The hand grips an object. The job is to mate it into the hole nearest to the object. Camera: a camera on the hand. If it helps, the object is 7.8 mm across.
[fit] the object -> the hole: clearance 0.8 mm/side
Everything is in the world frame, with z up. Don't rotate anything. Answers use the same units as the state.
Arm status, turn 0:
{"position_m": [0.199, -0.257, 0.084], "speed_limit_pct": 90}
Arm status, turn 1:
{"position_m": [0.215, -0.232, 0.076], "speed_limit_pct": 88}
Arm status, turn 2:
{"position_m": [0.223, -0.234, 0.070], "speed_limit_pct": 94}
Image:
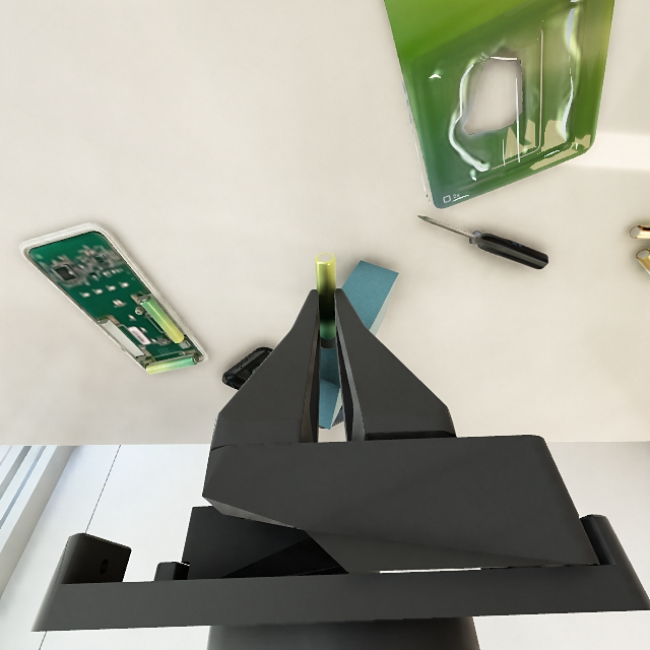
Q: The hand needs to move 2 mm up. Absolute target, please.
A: [0.223, -0.234, 0.072]
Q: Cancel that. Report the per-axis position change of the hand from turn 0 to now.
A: [0.024, 0.023, -0.014]
